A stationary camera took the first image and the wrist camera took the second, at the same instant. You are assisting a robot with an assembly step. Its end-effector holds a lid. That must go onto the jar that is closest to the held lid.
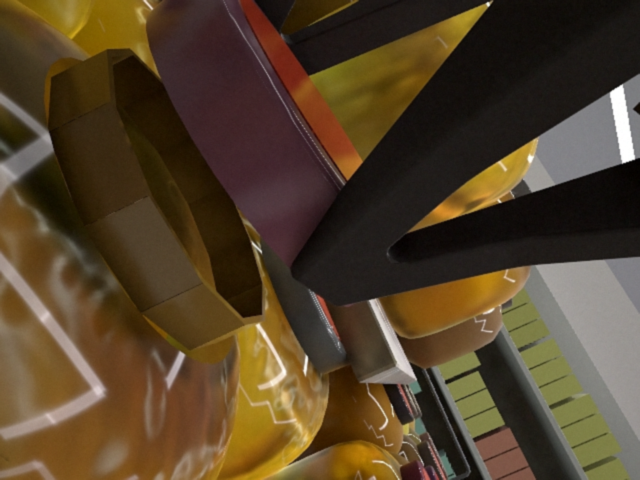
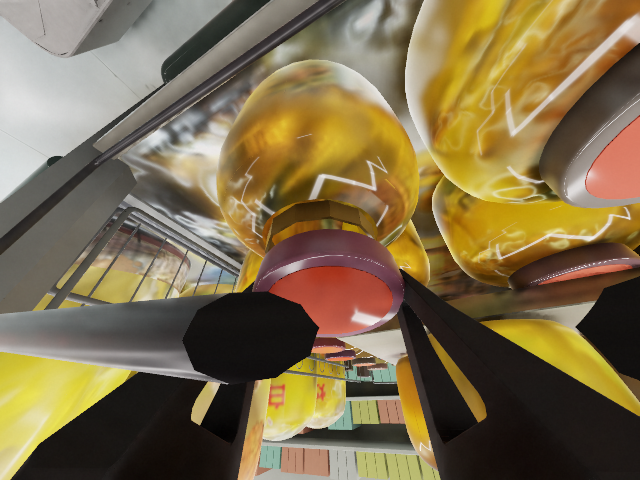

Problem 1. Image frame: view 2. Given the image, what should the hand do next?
Swing the lid's rear end 11.1° to the far side, pivoting on its leading end. Move the lid 3 mm left and 3 mm to the near side. Then slide it straight on.
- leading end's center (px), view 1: [268, 159]
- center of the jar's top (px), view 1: [199, 188]
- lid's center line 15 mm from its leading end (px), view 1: [326, 120]
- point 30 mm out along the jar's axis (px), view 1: [329, 126]
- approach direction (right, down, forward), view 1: [-0.91, 0.42, 0.06]
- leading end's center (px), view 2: [328, 281]
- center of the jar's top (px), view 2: [321, 254]
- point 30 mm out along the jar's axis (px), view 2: [323, 307]
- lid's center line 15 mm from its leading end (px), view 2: [329, 307]
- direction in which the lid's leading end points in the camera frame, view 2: [0.00, -0.66, 0.75]
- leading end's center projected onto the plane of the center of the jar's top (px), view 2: [326, 257]
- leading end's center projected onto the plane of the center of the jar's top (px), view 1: [205, 190]
